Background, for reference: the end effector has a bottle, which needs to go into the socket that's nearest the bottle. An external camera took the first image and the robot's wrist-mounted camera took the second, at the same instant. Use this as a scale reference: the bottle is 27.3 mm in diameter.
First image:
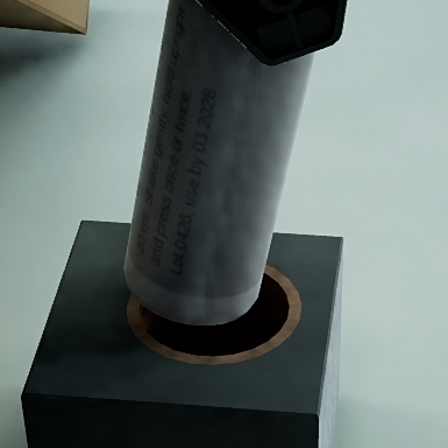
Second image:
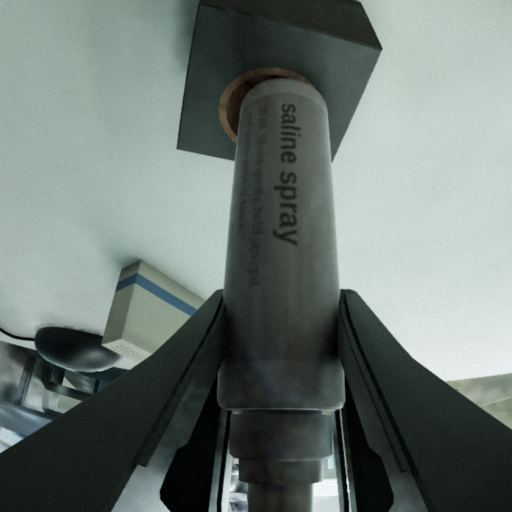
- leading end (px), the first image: (190, 287)
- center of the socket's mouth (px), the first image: (214, 307)
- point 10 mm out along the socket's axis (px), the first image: (212, 267)
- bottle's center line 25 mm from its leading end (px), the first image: (211, 183)
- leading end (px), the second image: (283, 107)
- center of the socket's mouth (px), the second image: (270, 114)
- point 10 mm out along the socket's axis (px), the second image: (269, 132)
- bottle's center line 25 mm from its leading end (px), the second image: (282, 169)
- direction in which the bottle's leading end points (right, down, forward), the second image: [0.00, -0.80, 0.60]
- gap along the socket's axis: 2.2 mm
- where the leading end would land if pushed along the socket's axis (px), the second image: (283, 103)
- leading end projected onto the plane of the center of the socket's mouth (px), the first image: (190, 296)
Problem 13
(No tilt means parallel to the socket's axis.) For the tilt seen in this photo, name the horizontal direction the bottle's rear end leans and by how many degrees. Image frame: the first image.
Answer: Right, 11°
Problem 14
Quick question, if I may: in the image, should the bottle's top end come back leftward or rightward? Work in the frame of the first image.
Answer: It should come back 11° leftward.
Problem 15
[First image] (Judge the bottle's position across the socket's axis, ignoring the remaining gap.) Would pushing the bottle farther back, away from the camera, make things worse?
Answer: Yes
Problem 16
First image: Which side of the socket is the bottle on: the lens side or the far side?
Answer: the far side
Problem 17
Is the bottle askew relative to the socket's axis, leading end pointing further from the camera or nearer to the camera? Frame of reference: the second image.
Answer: nearer
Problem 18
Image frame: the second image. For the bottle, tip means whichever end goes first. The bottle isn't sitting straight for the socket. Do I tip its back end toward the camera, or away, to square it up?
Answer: Toward
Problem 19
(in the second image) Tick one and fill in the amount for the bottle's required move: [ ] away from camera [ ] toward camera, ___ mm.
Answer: Away from camera, 4.4 mm
